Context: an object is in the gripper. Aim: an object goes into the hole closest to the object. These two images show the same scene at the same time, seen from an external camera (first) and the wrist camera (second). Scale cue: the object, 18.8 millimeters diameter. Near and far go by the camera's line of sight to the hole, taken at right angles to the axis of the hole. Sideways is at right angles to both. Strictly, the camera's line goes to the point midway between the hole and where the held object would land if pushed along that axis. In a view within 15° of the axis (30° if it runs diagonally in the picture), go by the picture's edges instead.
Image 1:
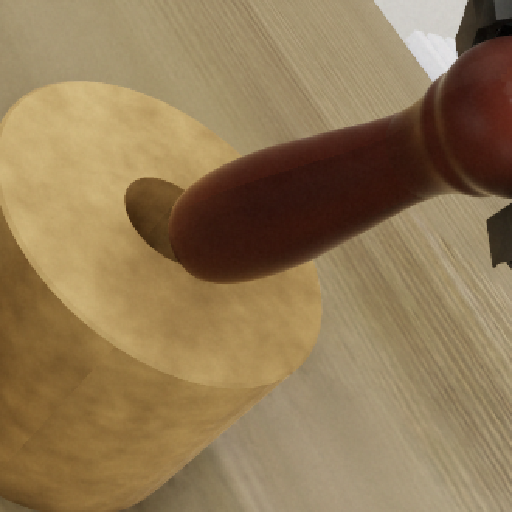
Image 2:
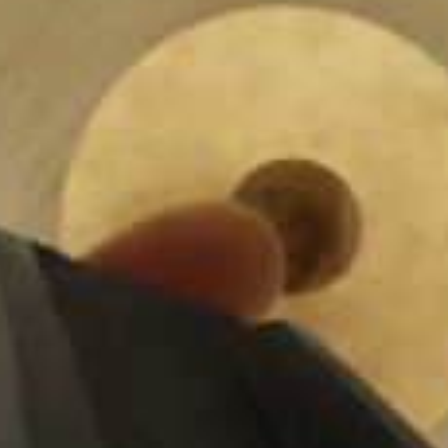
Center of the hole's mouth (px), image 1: (173, 220)
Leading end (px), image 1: (208, 235)
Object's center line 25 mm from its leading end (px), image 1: (301, 199)
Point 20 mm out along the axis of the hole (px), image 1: (236, 148)
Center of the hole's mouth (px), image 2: (293, 225)
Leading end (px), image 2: (227, 261)
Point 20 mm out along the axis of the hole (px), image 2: (316, 209)
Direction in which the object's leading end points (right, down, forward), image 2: [0.37, -0.04, 0.93]
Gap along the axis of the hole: 10 mm
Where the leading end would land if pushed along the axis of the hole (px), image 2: (223, 265)
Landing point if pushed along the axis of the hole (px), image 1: (176, 270)

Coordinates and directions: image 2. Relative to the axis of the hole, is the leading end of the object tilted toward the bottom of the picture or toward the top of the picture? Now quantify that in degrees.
14 deg up

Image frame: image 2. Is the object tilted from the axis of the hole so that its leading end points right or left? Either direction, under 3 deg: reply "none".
Right

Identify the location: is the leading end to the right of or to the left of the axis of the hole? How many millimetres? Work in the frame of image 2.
11 mm left

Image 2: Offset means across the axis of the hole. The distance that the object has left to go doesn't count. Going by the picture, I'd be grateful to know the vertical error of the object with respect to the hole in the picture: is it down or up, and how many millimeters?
Down, 6 mm

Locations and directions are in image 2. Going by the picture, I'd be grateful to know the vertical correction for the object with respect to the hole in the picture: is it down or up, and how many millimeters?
Up, 6 mm

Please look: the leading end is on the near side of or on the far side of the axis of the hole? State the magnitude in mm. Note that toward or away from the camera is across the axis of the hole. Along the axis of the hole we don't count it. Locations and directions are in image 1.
10 mm to the near side

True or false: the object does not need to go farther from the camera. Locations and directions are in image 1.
False
